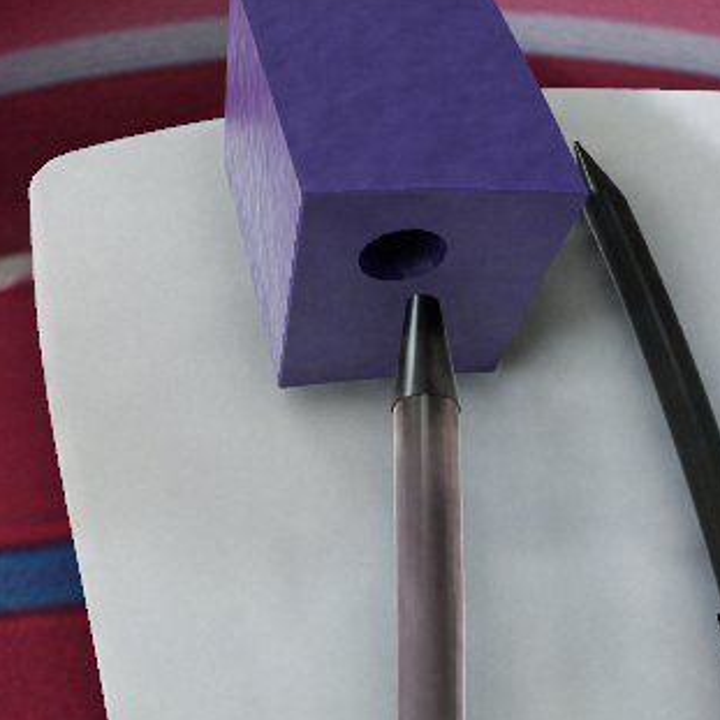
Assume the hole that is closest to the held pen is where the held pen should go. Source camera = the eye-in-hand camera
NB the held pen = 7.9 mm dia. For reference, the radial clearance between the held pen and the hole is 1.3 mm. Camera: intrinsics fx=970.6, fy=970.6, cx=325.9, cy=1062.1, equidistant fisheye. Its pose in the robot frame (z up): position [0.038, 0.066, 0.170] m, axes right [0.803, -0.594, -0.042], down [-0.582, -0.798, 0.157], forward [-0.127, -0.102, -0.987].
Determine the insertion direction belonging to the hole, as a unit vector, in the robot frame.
[0.43, 0.90, 0.00]
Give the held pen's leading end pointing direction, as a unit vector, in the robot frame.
[0.60, 0.80, 0.00]
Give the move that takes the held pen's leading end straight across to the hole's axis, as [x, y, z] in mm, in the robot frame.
[-1.7, 0.8, 5.4]
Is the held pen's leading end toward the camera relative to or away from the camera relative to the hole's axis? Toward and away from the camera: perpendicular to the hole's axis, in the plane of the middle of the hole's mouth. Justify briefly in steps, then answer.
Leading end at (422, 297), hole at (402, 255)
Gap along the axis ≈ 3.0 mm
Pushed straight in, it lands at (416, 279)
Its miss has a component of 26.0 px away from the camera
Scale that way ≈ 4.59 px/mm
Offset = 26.0 / 4.59 = 5.7 mm
Final answer: away
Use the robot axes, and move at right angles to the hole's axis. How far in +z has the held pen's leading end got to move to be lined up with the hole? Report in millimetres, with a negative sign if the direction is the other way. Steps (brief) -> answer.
Move right ≈ -0.7 mm, along [0.89, -0.42, 0.20]
Move away from the camera ≈ -5.7 mm, along [0.18, -0.09, -0.98]
z: -0.7 × 0.2 + -5.7 × -0.98 = 5.4 mm
Final answer: 5.4
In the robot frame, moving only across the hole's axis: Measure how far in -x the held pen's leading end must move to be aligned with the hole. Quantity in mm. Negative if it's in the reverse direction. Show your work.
Move right ≈ -0.7 mm, along [0.89, -0.42, 0.20]
Move away from the camera ≈ -5.7 mm, along [0.18, -0.09, -0.98]
x: -0.7 × 0.89 + -5.7 × 0.18 = -1.6 mm
Final answer: 1.6
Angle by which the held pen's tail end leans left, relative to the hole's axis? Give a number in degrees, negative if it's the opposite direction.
11
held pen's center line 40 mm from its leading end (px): (429, 588)
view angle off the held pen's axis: 54°
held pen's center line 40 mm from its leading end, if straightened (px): (502, 584)
